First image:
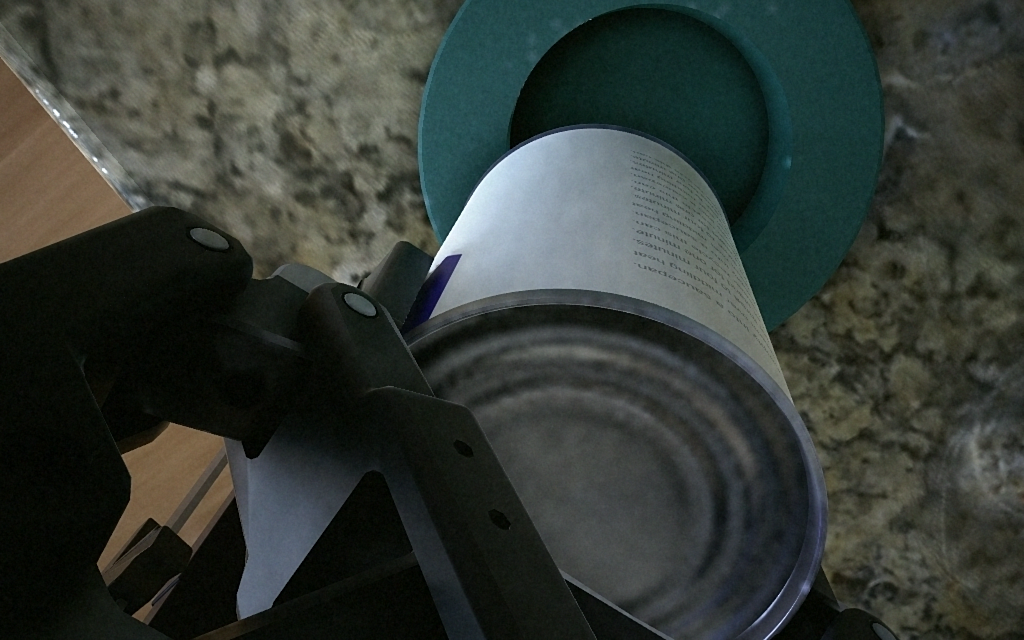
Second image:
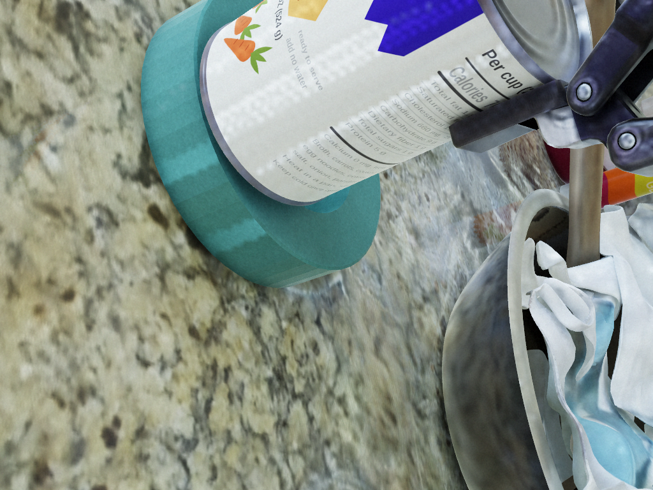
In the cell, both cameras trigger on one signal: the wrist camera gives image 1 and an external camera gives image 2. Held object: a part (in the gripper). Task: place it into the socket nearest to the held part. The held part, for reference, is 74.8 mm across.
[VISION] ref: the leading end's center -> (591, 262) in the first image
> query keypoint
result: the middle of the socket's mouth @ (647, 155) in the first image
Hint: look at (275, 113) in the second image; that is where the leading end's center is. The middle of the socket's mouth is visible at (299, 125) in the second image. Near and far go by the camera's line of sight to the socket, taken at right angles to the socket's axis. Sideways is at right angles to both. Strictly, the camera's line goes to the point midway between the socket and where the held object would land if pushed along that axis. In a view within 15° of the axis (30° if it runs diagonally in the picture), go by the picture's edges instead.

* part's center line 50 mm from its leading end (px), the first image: (582, 344)
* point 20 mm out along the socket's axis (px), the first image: (656, 165)
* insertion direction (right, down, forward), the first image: [0.04, -0.32, 0.95]
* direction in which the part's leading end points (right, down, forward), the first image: [0.12, -0.42, 0.90]
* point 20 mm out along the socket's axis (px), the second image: (338, 107)
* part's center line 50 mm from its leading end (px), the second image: (375, 57)
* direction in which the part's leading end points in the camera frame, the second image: [-0.73, 0.29, 0.62]
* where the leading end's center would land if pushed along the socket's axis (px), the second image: (256, 122)
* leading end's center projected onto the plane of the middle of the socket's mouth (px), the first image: (589, 253)
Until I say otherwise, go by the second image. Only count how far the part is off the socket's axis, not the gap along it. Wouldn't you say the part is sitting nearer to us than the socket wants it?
Yes
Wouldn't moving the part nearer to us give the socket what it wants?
No
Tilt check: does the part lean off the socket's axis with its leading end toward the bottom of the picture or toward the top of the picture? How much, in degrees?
down, 3 deg
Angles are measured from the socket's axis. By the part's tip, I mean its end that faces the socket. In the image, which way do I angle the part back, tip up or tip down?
Tip up
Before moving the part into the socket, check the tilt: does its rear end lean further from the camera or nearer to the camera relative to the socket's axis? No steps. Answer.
nearer
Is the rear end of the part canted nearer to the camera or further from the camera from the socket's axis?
nearer
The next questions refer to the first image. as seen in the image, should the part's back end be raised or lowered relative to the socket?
it should be raised.
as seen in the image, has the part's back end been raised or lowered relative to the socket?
it's been lowered.
